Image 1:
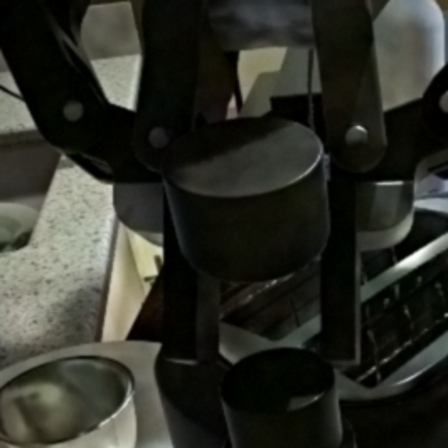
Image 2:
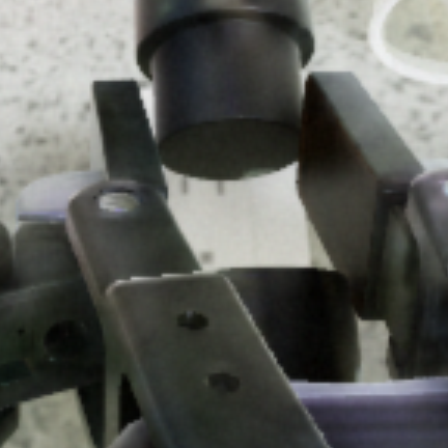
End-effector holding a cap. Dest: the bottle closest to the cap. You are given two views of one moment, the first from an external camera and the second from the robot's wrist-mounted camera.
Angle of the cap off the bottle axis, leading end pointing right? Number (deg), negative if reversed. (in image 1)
-0.4
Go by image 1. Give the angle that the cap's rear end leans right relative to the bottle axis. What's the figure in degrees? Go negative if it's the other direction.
0.4
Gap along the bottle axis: 26.1 mm
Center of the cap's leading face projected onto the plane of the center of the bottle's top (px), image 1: (275, 347)
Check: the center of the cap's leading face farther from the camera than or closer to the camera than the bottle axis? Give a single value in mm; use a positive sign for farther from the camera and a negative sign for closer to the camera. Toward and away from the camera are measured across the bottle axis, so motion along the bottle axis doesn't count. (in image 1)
12.0
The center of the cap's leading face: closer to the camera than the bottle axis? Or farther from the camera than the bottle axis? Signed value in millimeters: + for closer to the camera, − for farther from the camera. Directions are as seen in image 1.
-12.0
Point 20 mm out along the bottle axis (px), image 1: (261, 295)
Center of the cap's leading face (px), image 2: (242, 283)
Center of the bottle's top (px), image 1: (276, 378)
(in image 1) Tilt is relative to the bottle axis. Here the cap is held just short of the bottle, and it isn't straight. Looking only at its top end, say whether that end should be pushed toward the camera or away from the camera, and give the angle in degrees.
Away from the camera, 9.1°
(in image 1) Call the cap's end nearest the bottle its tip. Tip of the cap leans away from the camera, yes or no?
Yes
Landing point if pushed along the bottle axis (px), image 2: (230, 119)
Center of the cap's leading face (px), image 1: (256, 240)
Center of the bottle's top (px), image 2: (230, 152)
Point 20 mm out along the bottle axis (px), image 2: (238, 269)
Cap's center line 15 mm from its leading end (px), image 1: (245, 173)
